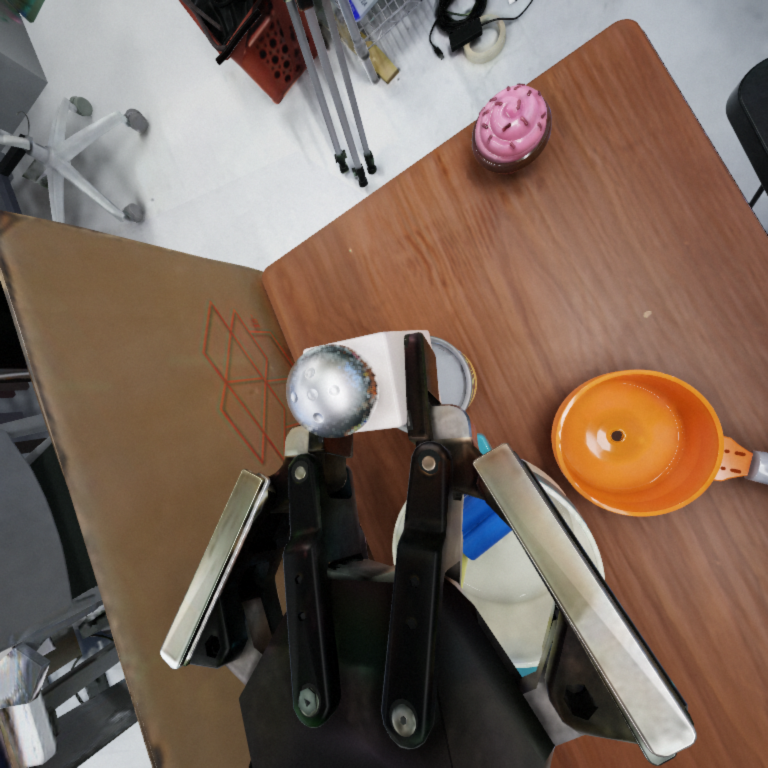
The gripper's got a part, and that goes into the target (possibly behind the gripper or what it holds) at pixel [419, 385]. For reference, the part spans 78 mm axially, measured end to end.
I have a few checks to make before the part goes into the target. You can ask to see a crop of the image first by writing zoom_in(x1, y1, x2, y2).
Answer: zoom_in(220, 140, 530, 450)
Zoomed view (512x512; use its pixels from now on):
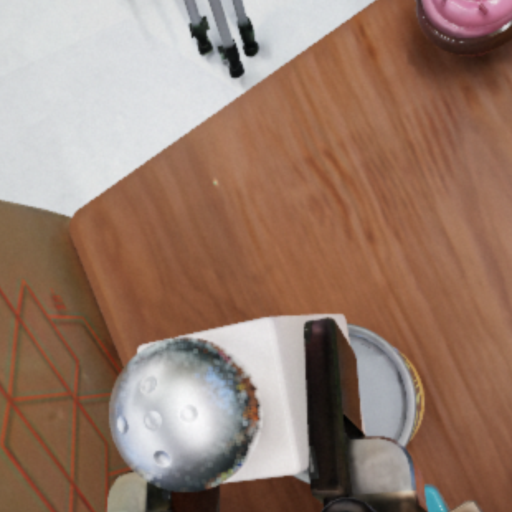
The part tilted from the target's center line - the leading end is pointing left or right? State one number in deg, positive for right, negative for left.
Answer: -1
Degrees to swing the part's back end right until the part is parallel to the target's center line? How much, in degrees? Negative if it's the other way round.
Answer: -1
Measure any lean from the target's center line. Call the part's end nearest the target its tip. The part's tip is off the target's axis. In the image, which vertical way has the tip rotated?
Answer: Up
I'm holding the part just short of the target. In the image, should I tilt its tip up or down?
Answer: Down
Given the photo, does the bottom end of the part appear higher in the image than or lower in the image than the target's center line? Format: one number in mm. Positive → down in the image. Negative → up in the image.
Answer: -7.4
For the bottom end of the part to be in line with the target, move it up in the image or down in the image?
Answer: down
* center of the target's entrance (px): (330, 405)
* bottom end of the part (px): (296, 387)
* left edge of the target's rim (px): (260, 404)
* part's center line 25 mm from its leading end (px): (267, 394)
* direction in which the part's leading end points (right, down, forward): [0.32, -0.09, 0.94]
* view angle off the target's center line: 14°
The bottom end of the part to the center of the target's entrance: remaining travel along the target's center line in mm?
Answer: Unclear when looking along the axis: about 61 to 84 mm. A look from the side would help.
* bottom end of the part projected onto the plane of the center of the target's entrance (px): (345, 386)
